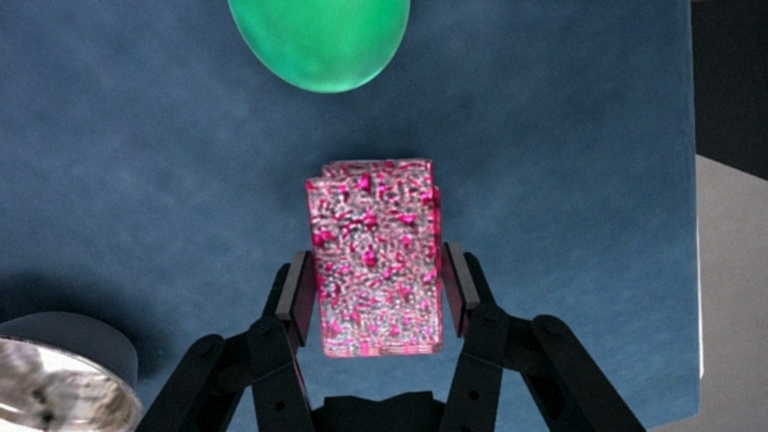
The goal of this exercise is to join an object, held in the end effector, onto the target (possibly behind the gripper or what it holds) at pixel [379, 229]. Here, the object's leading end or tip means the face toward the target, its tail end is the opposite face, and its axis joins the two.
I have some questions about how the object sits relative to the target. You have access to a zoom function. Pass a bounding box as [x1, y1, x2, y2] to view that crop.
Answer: [260, 130, 550, 420]
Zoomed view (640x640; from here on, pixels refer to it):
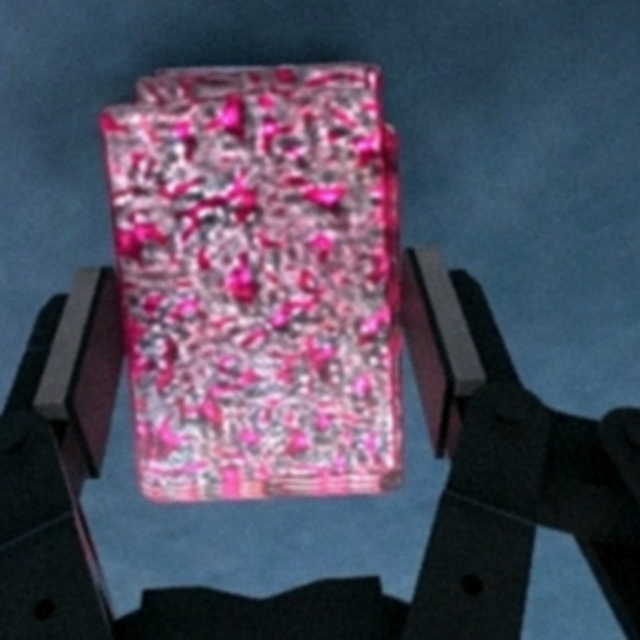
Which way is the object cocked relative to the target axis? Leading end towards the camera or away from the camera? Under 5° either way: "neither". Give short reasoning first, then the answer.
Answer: If it were straight, the object would be seen about 43° from end-on
It's seen about 20° from end-on
Its tail end leans 43 - 20 = 23° towards the camera, so its leading end points away from the camera
=> Away
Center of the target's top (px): (263, 218)
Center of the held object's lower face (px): (268, 319)
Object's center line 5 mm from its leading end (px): (268, 327)
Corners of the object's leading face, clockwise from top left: (119, 133), (396, 119), (403, 489), (151, 501)
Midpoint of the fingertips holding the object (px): (260, 291)
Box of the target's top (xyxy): [130, 60, 370, 342]
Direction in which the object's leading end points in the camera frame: [0.00, -0.16, 0.99]
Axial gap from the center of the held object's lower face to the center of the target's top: 42.6 mm
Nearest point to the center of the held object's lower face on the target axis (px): (268, 322)
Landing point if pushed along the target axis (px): (263, 216)
